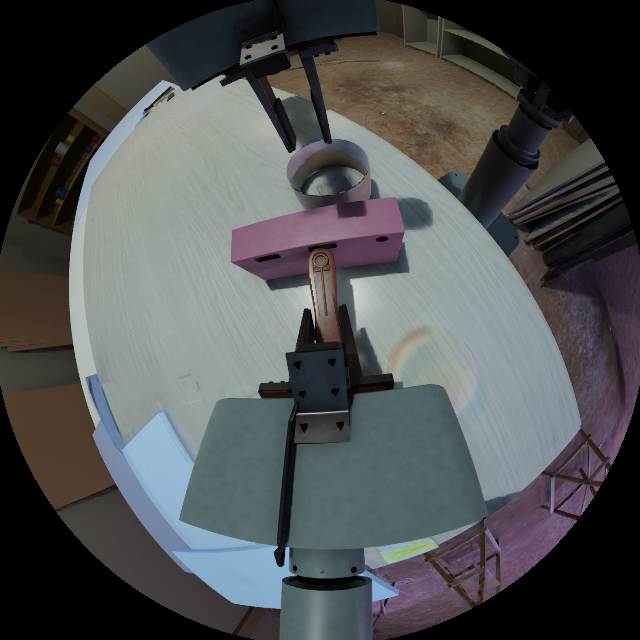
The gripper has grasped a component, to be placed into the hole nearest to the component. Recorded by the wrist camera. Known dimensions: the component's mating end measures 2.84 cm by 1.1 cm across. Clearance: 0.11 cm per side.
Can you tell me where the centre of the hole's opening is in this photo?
(322, 247)
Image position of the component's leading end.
(319, 249)
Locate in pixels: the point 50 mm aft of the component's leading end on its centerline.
(324, 295)
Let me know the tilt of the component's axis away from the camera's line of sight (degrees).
66°
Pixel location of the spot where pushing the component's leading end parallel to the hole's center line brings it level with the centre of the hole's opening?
(319, 249)
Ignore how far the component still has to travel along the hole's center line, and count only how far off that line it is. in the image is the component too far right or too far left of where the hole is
too far left
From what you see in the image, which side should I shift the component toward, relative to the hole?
The right
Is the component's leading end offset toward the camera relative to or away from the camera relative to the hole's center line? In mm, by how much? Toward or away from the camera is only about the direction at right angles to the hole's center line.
Hard to tell from this view: somewhere between 2 mm toward and 10 mm away. A closer look or another angle would help.
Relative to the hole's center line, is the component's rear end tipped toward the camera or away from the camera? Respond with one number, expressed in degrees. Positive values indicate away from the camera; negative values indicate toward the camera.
0
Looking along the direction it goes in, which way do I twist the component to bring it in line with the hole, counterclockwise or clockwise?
Twist it 7° counterclockwise.
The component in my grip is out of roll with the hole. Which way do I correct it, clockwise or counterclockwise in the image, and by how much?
Counterclockwise, by 7°.
